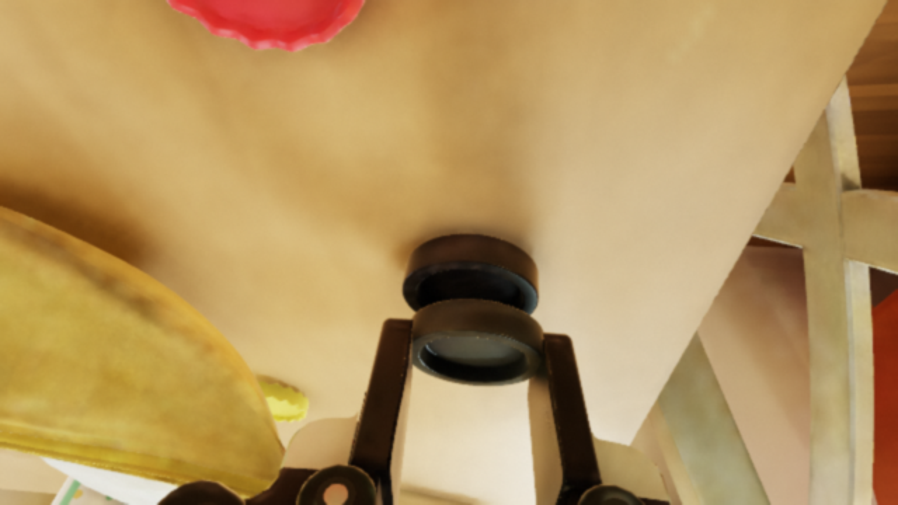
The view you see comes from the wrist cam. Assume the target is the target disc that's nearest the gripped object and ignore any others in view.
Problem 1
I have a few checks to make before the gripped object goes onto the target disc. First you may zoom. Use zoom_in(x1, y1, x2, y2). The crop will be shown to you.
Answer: zoom_in(340, 170, 610, 440)
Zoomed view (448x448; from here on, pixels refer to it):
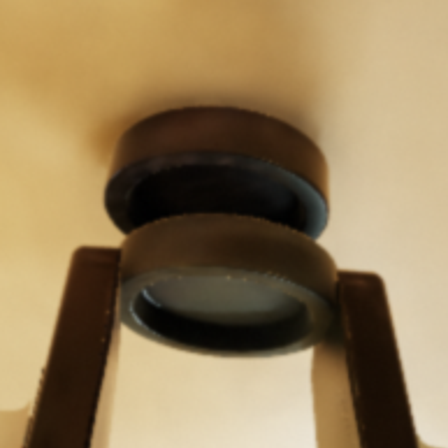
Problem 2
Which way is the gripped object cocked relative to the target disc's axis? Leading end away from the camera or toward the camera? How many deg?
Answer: Toward, 1 deg
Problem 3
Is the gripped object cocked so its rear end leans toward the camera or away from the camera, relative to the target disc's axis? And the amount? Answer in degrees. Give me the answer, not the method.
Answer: Away, 1 deg
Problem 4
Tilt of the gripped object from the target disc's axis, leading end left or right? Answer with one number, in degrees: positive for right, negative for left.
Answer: 1
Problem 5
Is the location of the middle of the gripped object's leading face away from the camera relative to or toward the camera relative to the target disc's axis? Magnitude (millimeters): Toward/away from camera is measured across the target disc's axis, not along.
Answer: Away, 6.4 mm
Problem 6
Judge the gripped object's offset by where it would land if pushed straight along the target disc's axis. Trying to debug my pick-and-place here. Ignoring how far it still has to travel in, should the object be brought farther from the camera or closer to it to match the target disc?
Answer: Closer
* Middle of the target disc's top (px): [214, 214]
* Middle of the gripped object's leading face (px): [226, 268]
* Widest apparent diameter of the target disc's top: 227 px
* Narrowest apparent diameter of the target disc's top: 115 px
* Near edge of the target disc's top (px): [218, 150]
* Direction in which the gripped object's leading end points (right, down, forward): [0.11, -0.82, 0.57]
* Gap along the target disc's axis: 4.8 mm
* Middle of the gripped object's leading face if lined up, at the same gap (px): [212, 245]
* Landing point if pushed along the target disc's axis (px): [228, 238]
